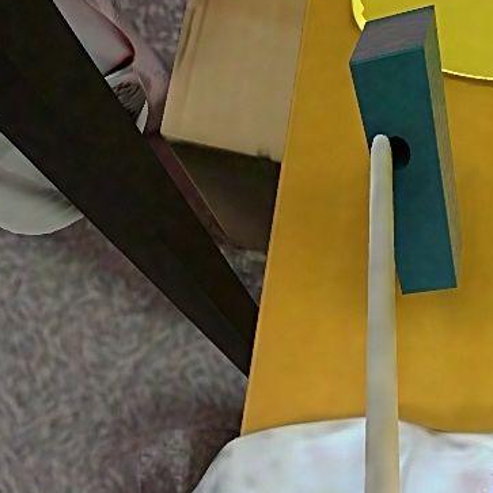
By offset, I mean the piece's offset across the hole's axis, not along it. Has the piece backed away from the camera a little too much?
No
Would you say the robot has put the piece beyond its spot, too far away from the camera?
No
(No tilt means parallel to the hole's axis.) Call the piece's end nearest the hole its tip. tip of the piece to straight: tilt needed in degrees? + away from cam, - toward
+11°
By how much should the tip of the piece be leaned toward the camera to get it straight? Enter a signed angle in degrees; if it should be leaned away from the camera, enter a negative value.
-11°
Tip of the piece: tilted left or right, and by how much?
Left by 11°
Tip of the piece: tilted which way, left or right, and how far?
11° to the left
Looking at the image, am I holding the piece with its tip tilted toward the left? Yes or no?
Yes
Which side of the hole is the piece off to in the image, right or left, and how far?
Left, 4 mm
